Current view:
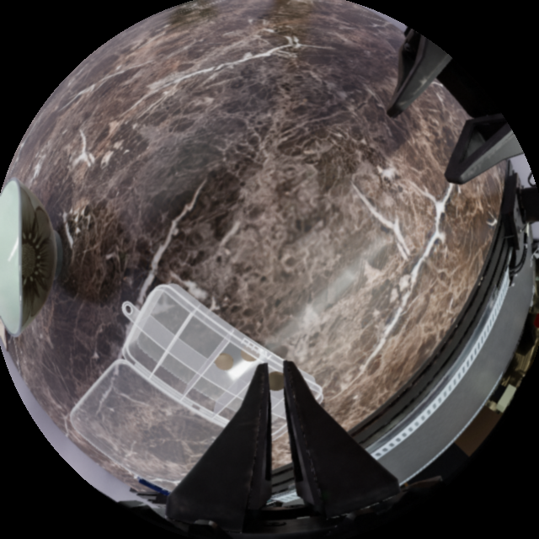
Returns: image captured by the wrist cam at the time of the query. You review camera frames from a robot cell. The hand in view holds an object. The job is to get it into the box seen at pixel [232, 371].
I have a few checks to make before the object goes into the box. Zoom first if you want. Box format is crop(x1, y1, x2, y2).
crop(150, 250, 390, 490)
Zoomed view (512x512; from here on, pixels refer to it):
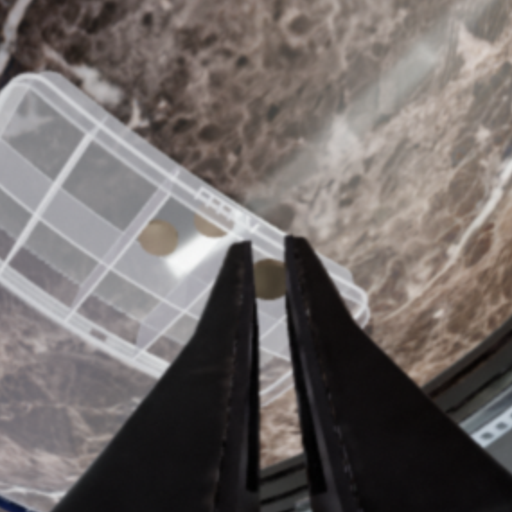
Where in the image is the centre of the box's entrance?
(177, 258)
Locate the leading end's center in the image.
(268, 273)
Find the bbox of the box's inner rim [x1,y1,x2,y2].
[111, 195, 247, 310]
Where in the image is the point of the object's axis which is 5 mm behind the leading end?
(269, 284)
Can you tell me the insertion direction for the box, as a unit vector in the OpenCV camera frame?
[-0.07, -0.08, 0.99]
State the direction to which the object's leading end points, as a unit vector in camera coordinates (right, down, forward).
[-0.01, -0.05, 1.00]
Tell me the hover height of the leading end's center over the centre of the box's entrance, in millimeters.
3 mm
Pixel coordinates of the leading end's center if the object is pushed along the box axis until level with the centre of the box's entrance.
(267, 266)
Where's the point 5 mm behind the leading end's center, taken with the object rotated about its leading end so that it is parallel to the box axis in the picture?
(270, 284)
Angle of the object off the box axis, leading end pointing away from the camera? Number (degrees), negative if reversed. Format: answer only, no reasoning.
1
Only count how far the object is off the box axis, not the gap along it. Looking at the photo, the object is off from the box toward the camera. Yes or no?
No
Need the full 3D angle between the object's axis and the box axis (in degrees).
4°
